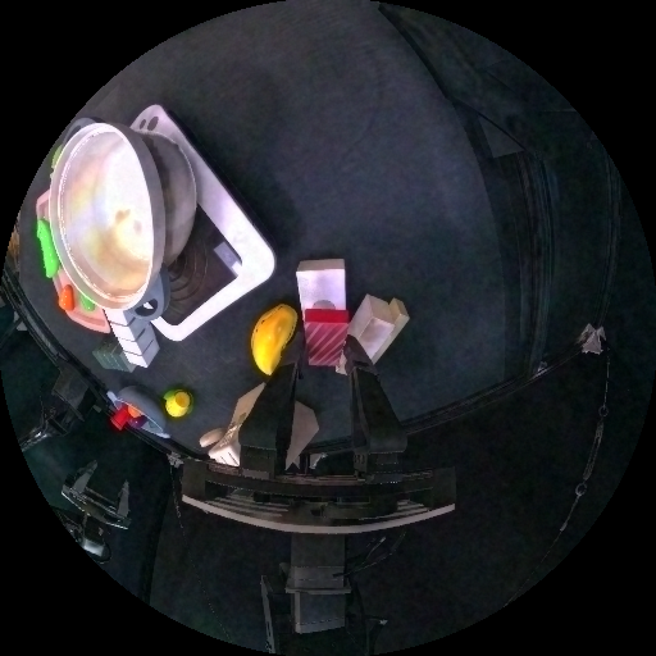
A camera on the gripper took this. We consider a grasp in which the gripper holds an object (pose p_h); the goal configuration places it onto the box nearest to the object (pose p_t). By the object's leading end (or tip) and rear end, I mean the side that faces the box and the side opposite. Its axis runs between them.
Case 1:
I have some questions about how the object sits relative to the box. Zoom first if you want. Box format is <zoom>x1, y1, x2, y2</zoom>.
<zoom>270, 280, 410, 420</zoom>
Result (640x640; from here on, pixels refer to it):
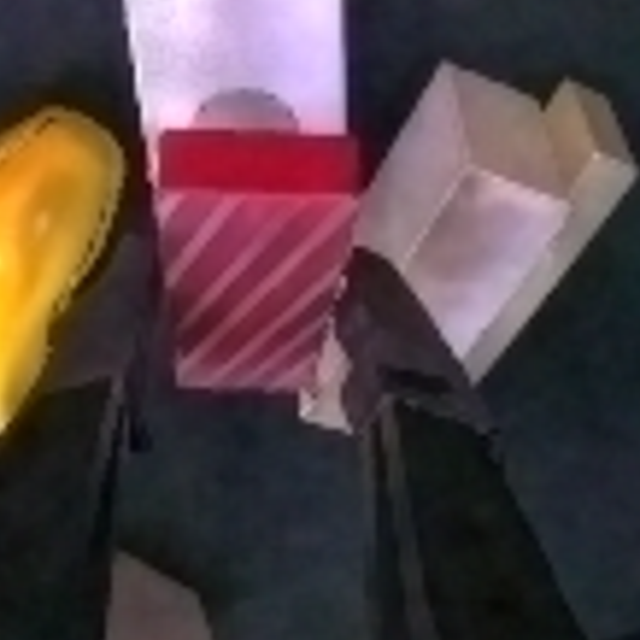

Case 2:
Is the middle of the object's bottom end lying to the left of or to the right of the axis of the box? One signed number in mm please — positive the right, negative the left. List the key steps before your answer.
Leading end at [251, 258], box at [245, 137]
Gap along the axis ≈ 28.9 mm
Pushed straight on, it lands at [257, 150]
Its miss has a component of 13.2 px to the right
Scale that way ≈ 5.71 px/mm
Offset = 13.2 / 5.71 = 2.3 mm
So: 2.3

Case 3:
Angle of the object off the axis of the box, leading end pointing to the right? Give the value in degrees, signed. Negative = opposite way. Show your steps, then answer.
Leading end at [251, 258]
10 mm back along its center line: [249, 318]
If it were straight, that would be at [249, 303]
The difference has a component of 2.0 px to the right
At about 6.74 px/mm, that's 2.0 / 6.74 = 0.3 mm
Its rear end leans asin(0.3 / 10) = 2° that way, so its leading end points to the left
So: -2

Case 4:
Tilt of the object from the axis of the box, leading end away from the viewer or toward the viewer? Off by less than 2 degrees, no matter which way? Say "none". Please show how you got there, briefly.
Leading end at [251, 258]
10 mm back along its center line: [249, 318]
If it were straight, that would be at [249, 303]
The difference has a component of 19.6 px away from the viewer
At about 4.84 px/mm, that's 19.6 / 4.84 = 4.0 mm
Its rear end leans asin(4.0 / 10) = 24° that way, so its leading end points toward the viewer
So: Toward

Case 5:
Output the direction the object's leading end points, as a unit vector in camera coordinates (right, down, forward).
[0.02, -0.89, 0.46]
